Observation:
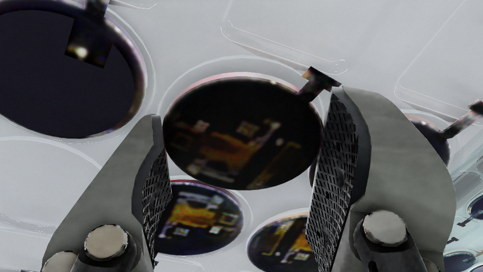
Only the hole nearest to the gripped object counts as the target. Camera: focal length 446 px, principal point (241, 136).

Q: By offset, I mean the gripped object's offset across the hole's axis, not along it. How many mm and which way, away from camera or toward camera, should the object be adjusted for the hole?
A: 0.7 mm toward the camera.
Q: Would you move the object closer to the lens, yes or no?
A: Yes
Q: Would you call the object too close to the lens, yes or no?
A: No
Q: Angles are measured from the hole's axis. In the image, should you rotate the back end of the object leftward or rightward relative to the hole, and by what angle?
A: Rightward, 3.1°
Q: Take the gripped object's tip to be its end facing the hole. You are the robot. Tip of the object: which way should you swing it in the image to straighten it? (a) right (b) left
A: b
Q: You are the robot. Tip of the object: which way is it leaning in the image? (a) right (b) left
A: a
